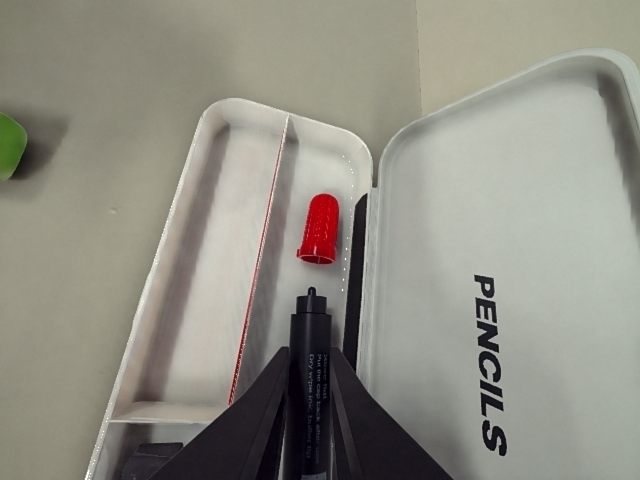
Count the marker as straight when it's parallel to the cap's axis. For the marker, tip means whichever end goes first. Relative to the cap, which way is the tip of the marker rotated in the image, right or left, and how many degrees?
Left, 6 degrees
